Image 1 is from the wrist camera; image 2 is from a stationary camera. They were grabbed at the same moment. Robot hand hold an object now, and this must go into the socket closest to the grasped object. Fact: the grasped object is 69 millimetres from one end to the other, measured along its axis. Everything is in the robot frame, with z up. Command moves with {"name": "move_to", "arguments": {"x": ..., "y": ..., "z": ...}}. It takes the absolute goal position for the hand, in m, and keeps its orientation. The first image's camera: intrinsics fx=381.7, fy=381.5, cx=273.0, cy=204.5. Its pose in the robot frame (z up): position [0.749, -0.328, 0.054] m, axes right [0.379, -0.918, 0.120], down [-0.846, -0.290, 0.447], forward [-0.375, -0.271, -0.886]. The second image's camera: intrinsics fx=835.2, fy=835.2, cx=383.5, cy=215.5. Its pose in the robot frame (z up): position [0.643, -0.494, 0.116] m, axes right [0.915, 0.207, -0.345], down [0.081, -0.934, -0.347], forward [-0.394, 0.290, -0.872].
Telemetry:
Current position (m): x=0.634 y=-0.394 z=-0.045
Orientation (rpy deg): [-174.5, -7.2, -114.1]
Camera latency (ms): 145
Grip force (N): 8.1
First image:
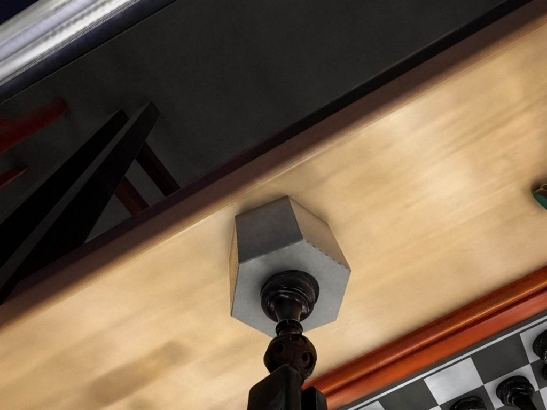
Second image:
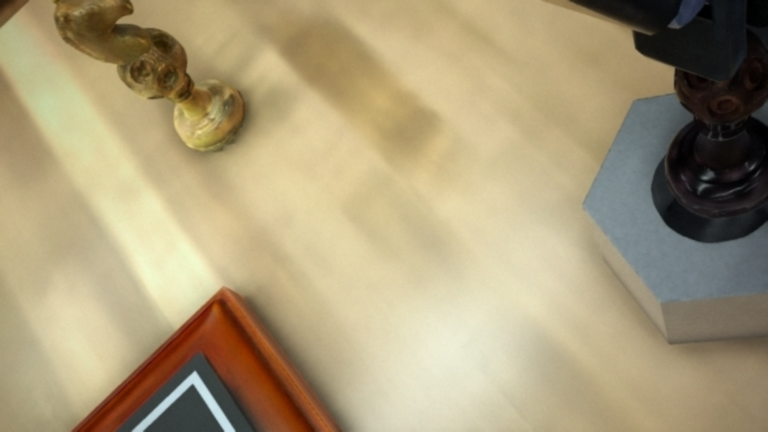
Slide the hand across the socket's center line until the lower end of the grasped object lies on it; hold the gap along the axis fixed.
{"name": "move_to", "arguments": {"x": 0.632, "y": -0.397, "z": -0.045}}
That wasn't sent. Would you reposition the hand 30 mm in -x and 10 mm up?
{"name": "move_to", "arguments": {"x": 0.604, "y": -0.394, "z": -0.035}}
